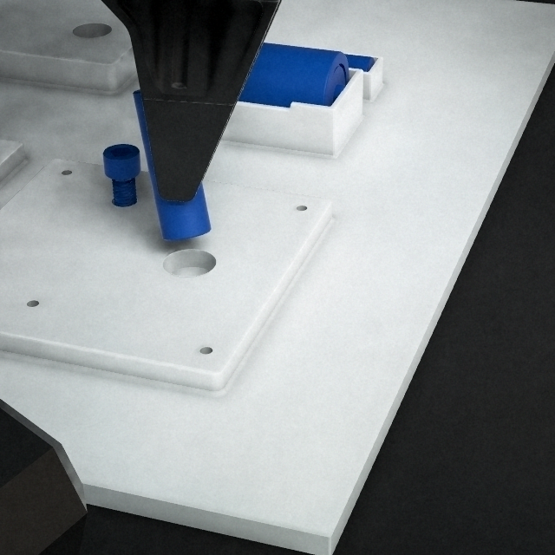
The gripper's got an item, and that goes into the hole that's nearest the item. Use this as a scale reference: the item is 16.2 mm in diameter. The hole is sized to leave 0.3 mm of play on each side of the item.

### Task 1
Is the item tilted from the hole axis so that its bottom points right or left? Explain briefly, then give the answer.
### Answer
Bottom at [187, 234]
10 mm back along its center line: [181, 204]
If it were straight, that would be at [185, 208]
The difference has a component of 4.2 px left
At about 3.11 px/mm, that's 4.2 / 3.11 = 1.4 mm
Its back end leans asin(1.4 / 10) = 8° that way, so its bottom points right
=> Right
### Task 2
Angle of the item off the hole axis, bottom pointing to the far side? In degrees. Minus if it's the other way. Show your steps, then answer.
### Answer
If it were straight, the item would be seen about 60° from end-on
It's seen about 81° from end-on
Its back end leans 81 - 60 = 21° to the far side, so its bottom points to the near side
=> -21
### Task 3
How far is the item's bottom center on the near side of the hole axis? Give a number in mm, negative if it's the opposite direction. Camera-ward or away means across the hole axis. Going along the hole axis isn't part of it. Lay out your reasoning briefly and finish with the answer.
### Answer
Bottom at [187, 234], hole at [189, 262]
Gap along the axis ≈ 7.9 mm
Pushed straight in, it lands at [188, 255]
Its miss has a component of 7.0 px to the far side
Scale that way ≈ 1.58 px/mm
Offset = 7.0 / 1.58 = 4.4 mm
=> -4.4
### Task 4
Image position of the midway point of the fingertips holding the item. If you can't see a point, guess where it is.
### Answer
[181, 196]
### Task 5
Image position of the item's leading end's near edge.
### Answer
[186, 239]
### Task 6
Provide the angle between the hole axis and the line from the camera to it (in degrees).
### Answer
59
